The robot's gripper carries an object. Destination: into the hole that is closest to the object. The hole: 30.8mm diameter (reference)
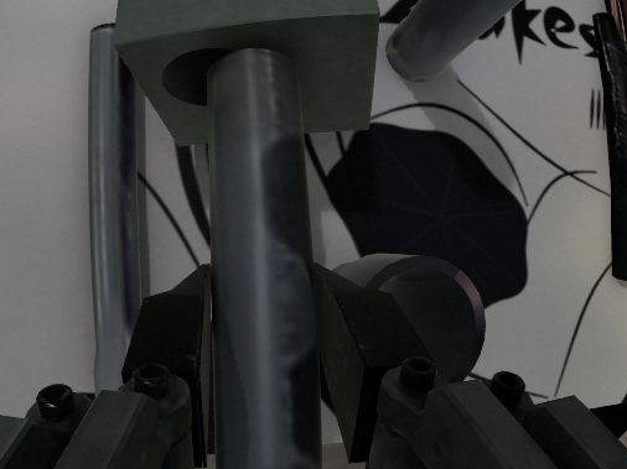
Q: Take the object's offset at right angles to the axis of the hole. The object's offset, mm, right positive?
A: 12 mm
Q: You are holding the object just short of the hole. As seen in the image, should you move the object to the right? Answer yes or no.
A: No
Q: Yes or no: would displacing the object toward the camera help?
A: No
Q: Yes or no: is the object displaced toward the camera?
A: Yes
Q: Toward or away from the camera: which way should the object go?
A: Away from the camera
